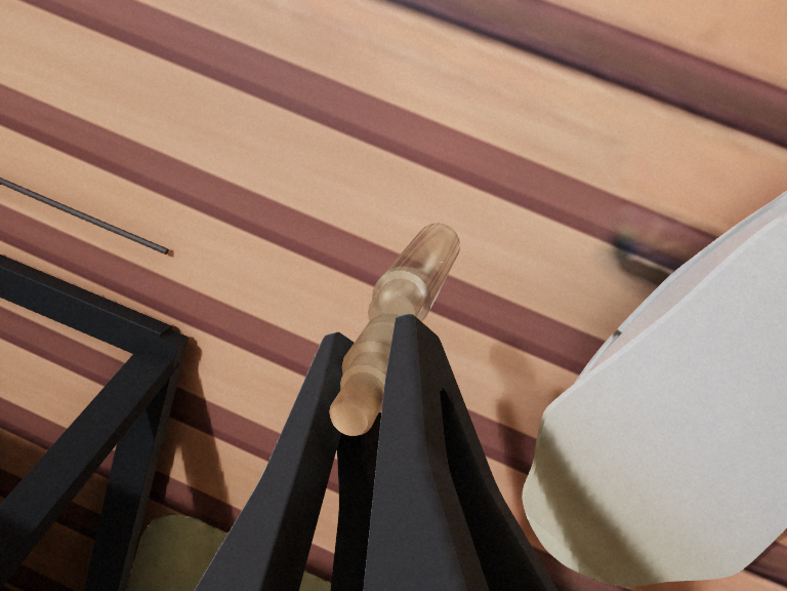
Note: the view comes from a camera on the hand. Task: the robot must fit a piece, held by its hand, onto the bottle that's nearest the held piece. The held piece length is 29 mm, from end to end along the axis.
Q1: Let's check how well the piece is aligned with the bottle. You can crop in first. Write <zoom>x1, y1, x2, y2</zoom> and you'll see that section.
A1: <zoom>280, 270, 480, 470</zoom>
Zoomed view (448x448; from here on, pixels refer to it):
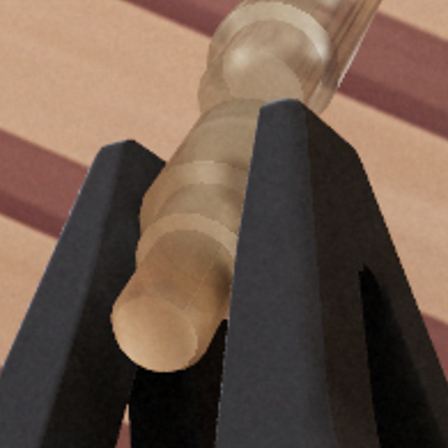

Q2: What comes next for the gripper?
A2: Tilt the piece's back end 3° to the right and 6° toward the top of the picture, pivoting on its leading end. Move the piece 1.3 mm to the left and 5.0 mm toward the top of the picture. Then push it straight on.
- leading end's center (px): (255, 165)
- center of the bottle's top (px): (250, 100)
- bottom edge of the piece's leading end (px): (257, 230)
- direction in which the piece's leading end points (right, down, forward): [0.27, -0.39, 0.88]

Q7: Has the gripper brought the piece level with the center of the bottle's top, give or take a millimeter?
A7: no
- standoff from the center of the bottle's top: 4.0 mm
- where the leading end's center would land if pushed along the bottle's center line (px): (264, 150)
